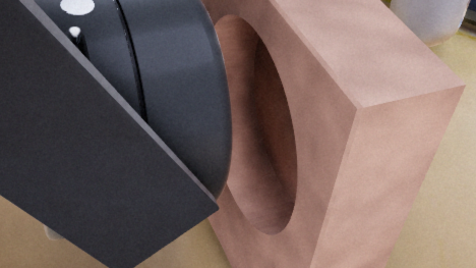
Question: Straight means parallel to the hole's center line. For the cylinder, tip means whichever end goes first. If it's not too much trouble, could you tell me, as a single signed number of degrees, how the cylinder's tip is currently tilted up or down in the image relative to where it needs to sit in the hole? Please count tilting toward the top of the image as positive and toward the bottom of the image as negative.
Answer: -3°

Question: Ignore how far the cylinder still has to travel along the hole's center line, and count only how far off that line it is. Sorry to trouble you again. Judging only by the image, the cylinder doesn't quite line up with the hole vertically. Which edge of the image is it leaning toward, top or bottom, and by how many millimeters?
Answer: Top, 10.2 mm
